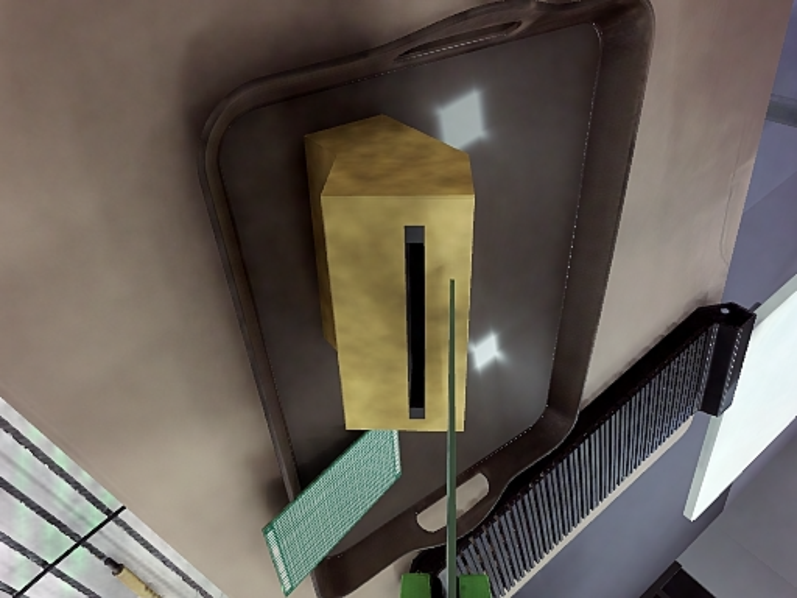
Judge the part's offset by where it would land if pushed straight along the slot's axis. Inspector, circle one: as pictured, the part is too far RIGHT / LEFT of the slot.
Right

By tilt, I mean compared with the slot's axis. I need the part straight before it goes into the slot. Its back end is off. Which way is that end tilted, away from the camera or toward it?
Away from the camera.

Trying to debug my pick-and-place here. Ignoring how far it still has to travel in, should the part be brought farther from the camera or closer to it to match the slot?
Closer

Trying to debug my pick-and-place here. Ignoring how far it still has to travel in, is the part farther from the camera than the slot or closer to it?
Farther

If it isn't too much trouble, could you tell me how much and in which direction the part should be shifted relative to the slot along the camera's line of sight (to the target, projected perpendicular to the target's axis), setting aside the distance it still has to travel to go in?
4 mm toward the camera
